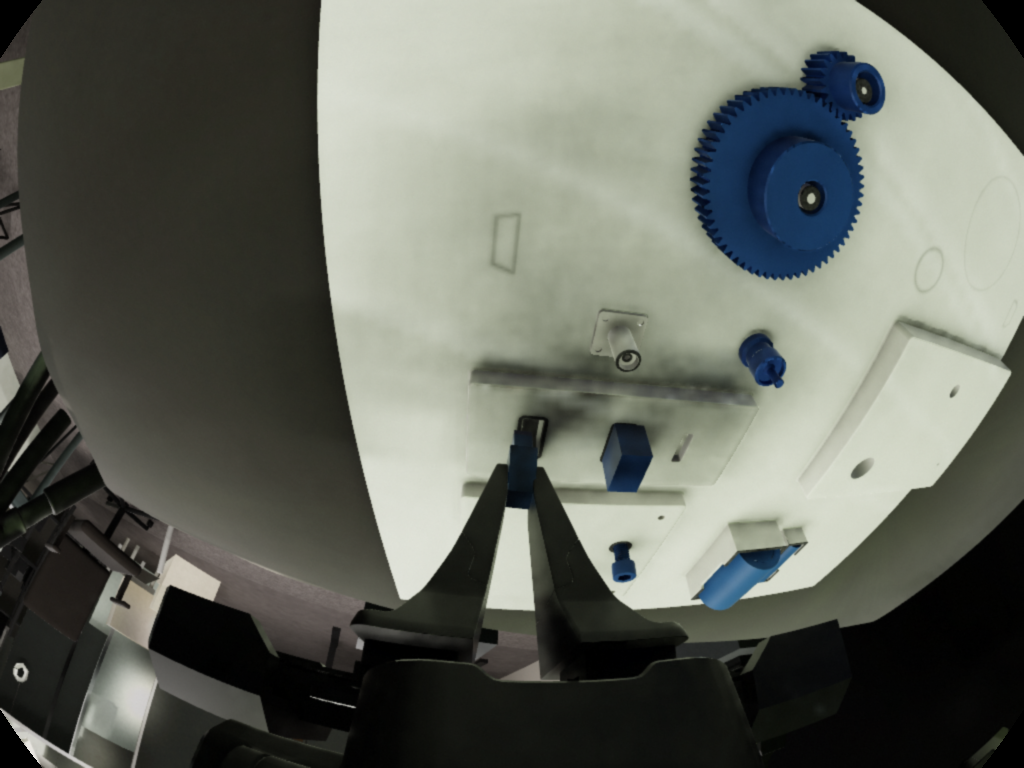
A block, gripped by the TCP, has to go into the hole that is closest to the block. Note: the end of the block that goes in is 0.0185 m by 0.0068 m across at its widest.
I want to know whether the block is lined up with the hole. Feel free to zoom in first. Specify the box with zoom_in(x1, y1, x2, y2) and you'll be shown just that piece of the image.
zoom_in(450, 400, 580, 530)
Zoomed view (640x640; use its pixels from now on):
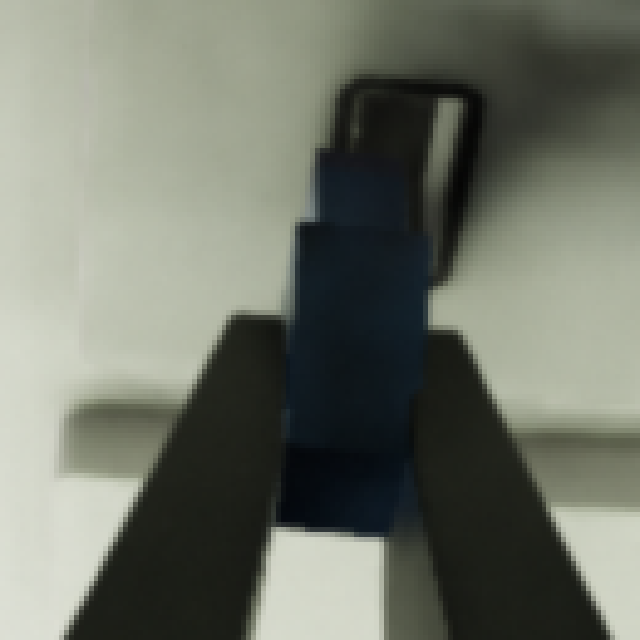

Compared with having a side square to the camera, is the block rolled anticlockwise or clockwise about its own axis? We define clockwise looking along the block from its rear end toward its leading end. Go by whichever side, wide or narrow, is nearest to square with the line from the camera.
clockwise

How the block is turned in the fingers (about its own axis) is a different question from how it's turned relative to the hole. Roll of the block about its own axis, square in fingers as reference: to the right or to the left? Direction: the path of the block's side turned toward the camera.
right

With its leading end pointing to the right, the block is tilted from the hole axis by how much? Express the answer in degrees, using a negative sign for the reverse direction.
0

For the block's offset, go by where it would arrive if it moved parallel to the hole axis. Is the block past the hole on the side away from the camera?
Yes

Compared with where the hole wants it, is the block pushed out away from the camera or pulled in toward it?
Pushed out

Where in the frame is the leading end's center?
[341, 236]

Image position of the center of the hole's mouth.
[396, 189]

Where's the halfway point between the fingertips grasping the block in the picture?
[326, 361]

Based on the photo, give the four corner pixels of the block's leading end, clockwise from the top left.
[316, 146], [404, 156], [365, 319], [283, 310]

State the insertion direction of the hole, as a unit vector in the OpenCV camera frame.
[0.02, -0.61, 0.79]

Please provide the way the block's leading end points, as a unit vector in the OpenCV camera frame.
[0.01, -0.59, 0.81]

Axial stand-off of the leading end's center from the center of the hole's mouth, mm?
2.1 mm

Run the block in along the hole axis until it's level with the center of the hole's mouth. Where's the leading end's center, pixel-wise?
[342, 216]
